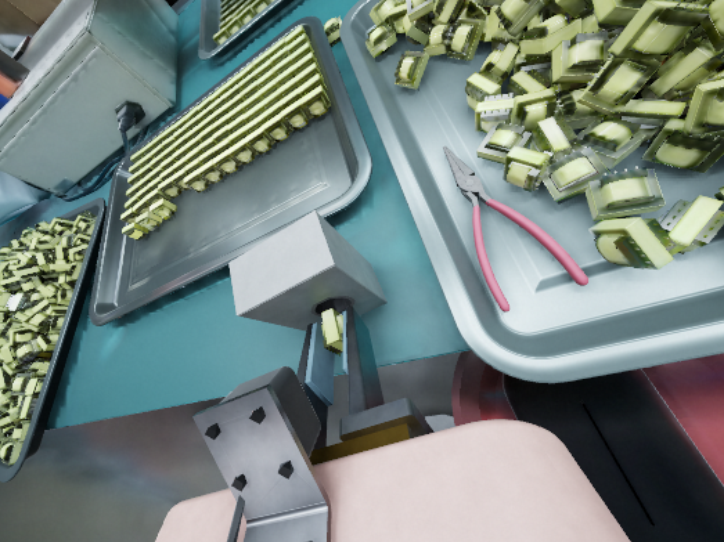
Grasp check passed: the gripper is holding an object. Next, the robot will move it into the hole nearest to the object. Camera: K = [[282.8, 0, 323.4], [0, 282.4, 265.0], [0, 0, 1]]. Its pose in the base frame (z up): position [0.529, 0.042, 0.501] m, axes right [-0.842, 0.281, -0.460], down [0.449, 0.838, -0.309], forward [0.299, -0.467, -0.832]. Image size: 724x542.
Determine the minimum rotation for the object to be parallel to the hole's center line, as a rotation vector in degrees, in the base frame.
[-10, 0, 1]
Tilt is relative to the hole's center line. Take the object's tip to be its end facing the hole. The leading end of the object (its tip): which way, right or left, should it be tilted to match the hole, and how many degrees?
Left, 5°
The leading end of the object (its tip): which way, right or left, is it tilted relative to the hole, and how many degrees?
Right, 5°
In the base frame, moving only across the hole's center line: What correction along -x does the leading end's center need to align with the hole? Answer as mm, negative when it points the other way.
1.2
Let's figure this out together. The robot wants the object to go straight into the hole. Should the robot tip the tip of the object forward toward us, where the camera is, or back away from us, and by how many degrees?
Forward toward us, 9 degrees.
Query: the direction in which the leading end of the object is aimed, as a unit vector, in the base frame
[-0.02, -0.98, -0.18]
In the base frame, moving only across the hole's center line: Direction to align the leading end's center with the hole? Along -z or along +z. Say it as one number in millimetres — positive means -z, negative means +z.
-2.6
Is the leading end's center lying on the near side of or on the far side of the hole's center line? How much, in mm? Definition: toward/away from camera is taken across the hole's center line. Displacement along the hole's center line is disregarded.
Can't tell exactly from this view: somewhere between 1.0 mm to the near side and 11.0 mm to the far side. I'd look again from closer, or from another side.
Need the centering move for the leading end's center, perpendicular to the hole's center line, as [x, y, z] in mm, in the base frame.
[-1.2, 0.0, 2.6]
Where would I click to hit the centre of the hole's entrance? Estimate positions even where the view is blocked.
(333, 306)
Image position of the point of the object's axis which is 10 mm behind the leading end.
(339, 331)
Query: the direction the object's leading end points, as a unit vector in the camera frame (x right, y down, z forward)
[-0.17, -0.78, 0.60]
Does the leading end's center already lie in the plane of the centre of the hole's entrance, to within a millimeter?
No
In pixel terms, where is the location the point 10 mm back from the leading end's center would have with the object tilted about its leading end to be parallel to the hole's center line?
(341, 331)
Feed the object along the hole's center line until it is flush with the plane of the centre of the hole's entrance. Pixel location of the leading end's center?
(333, 308)
